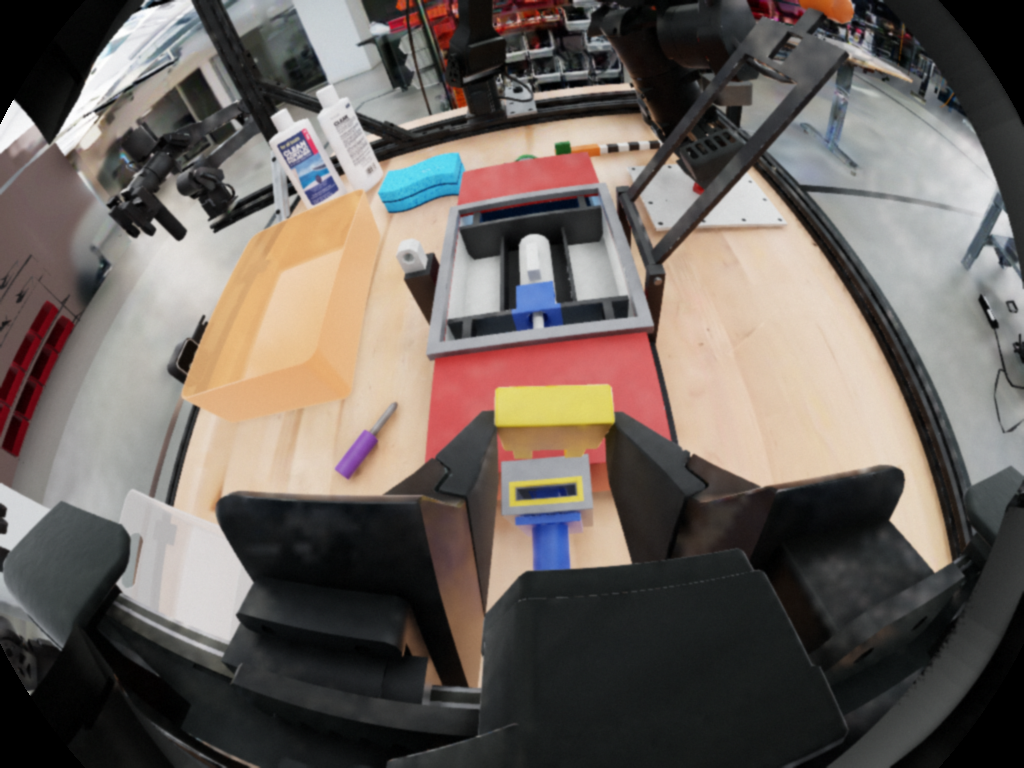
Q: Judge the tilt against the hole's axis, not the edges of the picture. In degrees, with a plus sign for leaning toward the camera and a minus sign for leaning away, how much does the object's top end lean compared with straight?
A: +11°
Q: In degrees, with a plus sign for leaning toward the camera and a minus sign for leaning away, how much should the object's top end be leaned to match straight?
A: -11°
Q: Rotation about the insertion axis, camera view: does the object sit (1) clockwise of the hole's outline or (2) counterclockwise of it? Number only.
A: 1
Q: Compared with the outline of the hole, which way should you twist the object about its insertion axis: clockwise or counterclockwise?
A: Twist it counterclockwise.
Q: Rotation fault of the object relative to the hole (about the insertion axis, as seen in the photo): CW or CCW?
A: CW
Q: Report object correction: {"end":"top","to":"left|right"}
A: {"end":"top","to":"left"}
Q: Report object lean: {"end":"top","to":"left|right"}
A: {"end":"top","to":"right"}
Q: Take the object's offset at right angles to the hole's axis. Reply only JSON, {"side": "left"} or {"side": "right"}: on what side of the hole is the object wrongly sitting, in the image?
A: {"side": "right"}
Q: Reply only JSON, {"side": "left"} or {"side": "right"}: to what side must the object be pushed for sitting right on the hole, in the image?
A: {"side": "left"}
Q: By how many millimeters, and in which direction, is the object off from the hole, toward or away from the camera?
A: 4.7 mm away from the camera
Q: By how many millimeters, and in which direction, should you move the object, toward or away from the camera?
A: 4.7 mm toward the camera
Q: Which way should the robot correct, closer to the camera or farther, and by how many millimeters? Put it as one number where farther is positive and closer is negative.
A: -4.7 mm
